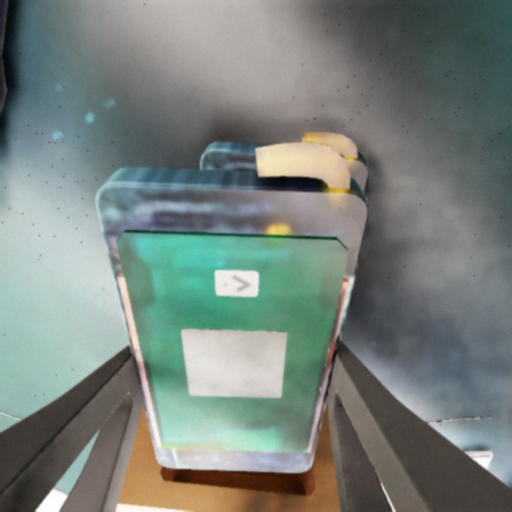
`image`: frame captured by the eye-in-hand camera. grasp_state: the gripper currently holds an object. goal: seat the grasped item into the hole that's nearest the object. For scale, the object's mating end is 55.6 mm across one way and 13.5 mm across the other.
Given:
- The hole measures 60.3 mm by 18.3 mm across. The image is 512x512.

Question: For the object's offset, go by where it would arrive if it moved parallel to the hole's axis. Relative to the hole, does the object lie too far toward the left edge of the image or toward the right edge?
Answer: It lies too far toward the left edge.
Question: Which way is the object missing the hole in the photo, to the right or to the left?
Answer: It's missing it to the left.
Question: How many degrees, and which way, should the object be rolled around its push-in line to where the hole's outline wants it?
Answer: 3° clockwise.
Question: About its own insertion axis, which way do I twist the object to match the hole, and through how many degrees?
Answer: Clockwise, through 3 degrees.
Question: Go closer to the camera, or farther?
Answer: Farther.
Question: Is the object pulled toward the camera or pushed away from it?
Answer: pulled
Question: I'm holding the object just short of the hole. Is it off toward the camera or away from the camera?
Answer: It's off toward the camera.
